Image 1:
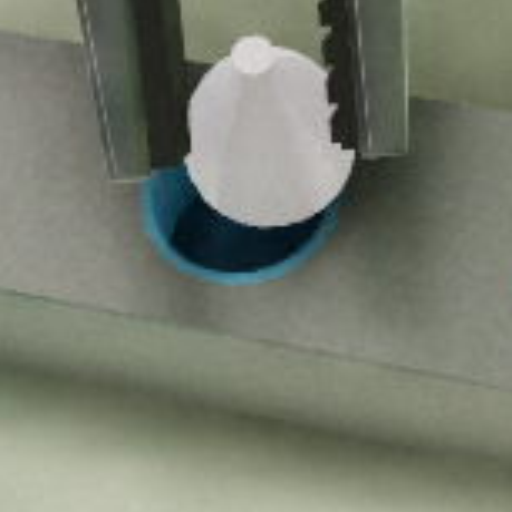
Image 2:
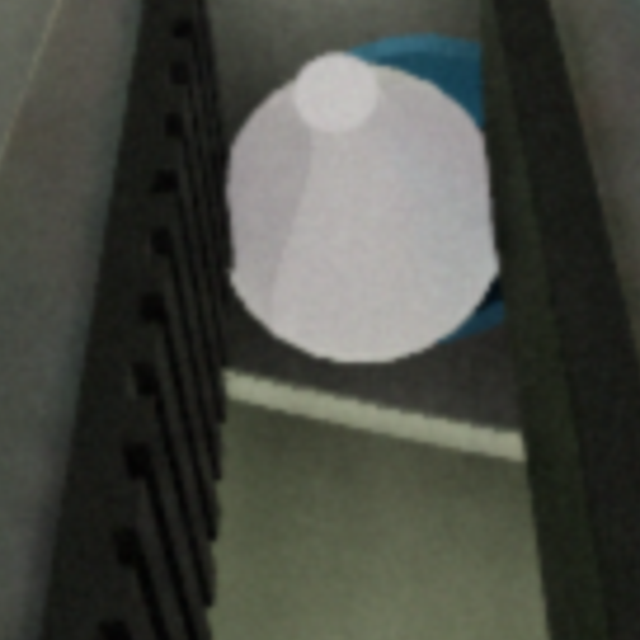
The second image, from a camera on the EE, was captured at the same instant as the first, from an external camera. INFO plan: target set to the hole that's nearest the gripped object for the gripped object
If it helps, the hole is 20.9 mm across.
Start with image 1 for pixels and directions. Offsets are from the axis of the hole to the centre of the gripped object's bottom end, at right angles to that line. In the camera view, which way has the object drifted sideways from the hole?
To the right
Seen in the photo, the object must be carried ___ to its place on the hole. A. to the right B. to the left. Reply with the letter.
B
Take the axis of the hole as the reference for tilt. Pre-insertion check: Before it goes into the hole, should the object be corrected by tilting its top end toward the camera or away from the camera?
Its top end should be tilted 4.4° away from the camera.
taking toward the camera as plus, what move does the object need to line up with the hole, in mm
+3.1 mm
